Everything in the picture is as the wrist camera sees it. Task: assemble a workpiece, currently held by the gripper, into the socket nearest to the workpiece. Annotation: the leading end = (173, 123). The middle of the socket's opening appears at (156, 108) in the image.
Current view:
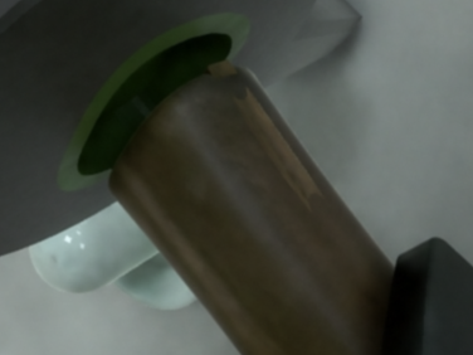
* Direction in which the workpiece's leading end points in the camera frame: [-0.63, -0.75, 0.21]
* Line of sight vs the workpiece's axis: 73.0°
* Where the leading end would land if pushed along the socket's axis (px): (162, 110)
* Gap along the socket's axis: 3.2 mm

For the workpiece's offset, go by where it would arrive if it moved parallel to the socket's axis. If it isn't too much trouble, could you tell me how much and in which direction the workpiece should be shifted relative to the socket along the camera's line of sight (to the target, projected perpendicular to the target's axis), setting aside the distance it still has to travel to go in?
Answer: 3.0 mm toward the camera
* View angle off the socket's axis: 70.4°
